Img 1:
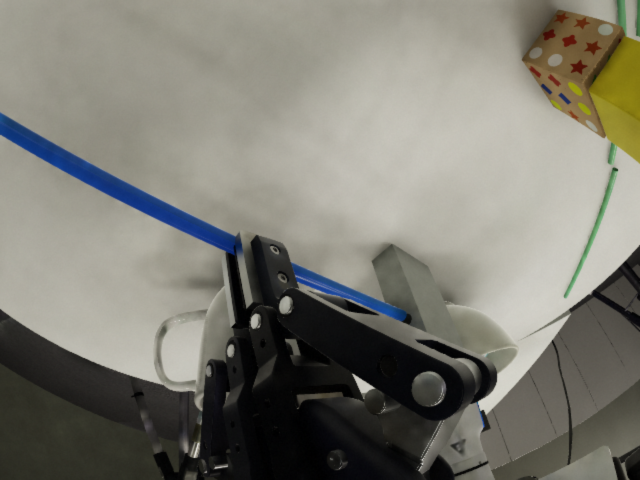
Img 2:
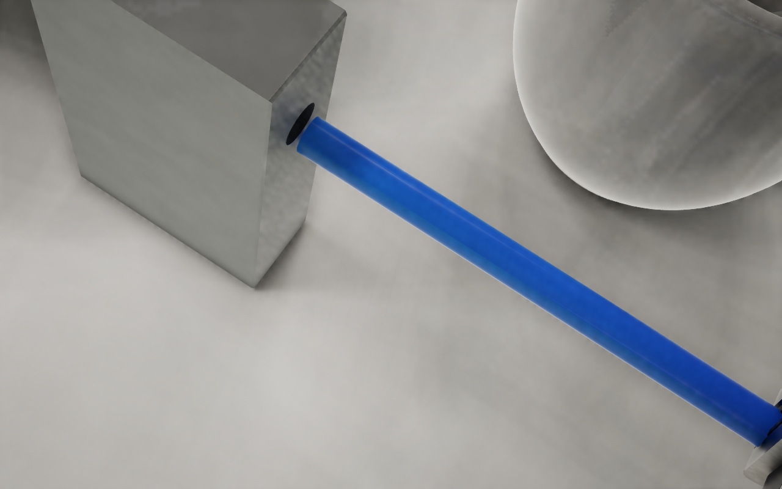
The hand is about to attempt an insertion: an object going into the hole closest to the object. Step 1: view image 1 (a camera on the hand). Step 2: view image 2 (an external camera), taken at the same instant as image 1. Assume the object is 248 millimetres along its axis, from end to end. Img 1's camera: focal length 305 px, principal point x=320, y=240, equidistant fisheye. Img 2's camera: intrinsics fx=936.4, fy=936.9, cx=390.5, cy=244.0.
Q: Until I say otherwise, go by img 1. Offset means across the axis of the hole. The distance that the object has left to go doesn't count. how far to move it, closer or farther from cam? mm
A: closer, 3.5 mm

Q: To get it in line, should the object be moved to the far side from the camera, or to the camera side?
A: To the camera side, 3.5 mm.

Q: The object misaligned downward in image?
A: No
